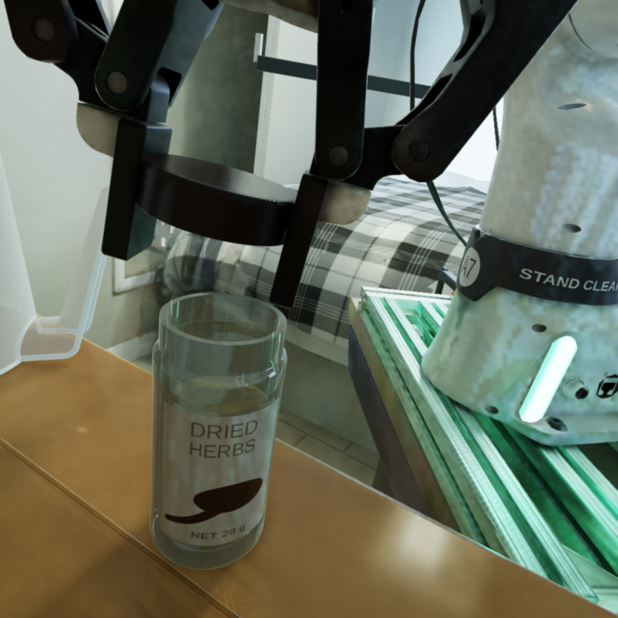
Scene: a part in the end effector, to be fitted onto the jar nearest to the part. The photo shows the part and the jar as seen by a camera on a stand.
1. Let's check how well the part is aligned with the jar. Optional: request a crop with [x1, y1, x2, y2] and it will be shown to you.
[70, 140, 380, 450]
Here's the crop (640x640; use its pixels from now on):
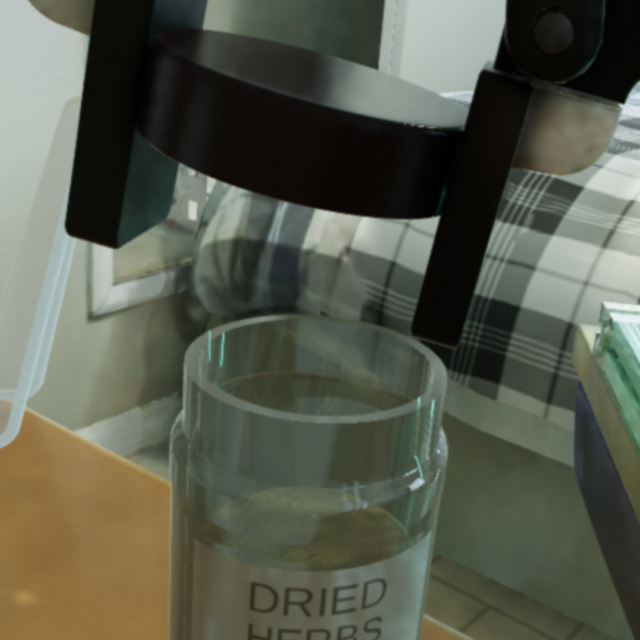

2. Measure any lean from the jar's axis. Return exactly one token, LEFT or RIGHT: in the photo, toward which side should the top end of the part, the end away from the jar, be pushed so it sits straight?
LEFT

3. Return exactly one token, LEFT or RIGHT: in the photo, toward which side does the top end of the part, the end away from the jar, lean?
RIGHT

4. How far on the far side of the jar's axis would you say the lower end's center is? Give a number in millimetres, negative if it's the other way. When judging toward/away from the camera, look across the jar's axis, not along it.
2.9

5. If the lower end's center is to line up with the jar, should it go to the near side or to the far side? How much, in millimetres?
2.9 mm to the near side
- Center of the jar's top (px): (319, 362)
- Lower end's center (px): (304, 161)
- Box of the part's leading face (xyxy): [137, 110, 456, 220]
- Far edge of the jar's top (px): (321, 314)
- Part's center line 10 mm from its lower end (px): (319, 90)
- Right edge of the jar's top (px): (447, 371)
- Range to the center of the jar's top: 14.4 cm
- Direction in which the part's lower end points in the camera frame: [-0.28, 0.89, 0.37]

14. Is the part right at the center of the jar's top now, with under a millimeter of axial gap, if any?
No
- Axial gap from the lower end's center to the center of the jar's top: 29.2 mm
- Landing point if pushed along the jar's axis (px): (290, 352)
